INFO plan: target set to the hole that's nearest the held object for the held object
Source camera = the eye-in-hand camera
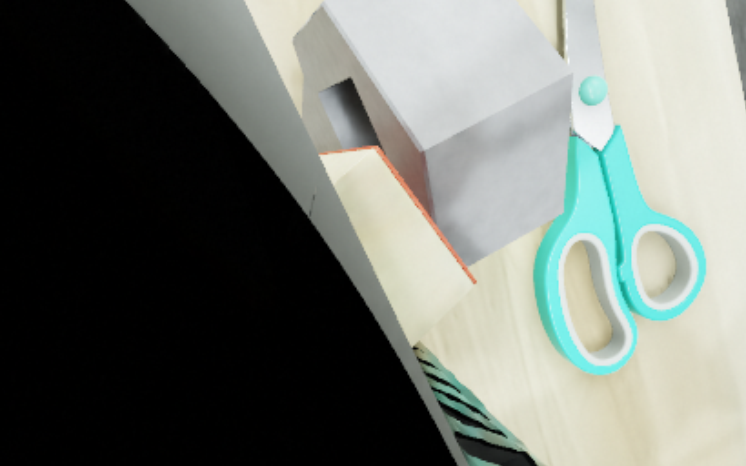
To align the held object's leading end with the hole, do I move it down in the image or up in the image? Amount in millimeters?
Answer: up, 13.7 mm
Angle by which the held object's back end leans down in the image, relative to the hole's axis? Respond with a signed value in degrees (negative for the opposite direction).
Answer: 14
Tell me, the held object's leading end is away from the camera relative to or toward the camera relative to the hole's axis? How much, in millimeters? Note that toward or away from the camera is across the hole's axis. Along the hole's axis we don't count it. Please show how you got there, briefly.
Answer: Leading end at [391, 211], hole at [361, 151]
Gap along the axis ≈ 6.2 mm
Pushed straight in, it lands at [420, 196]
Its miss has a component of 31.7 px toward the camera
Scale that way ≈ 1.39 px/mm
Offset = 31.7 / 1.39 = 22.8 mm
=> toward, 22.8 mm
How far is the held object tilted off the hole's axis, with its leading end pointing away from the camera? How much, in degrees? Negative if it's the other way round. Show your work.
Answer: Leading end at [391, 211]
10 mm back along its center line: [352, 247]
If it were straight, that would be at [344, 237]
The difference has a component of 0.6 px toward the camera
At about 0.98 px/mm, that's 0.6 / 0.98 = 0.6 mm
Its back end leans asin(0.6 / 10) = 3° that way, so its leading end points away from the camera
=> 3
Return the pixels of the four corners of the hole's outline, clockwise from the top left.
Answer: [317, 92], [351, 76], [414, 220], [368, 205]
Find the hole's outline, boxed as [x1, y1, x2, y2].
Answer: [317, 76, 414, 220]
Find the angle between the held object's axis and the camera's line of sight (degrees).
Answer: 74 degrees
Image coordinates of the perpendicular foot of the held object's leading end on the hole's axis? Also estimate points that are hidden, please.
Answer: [337, 163]
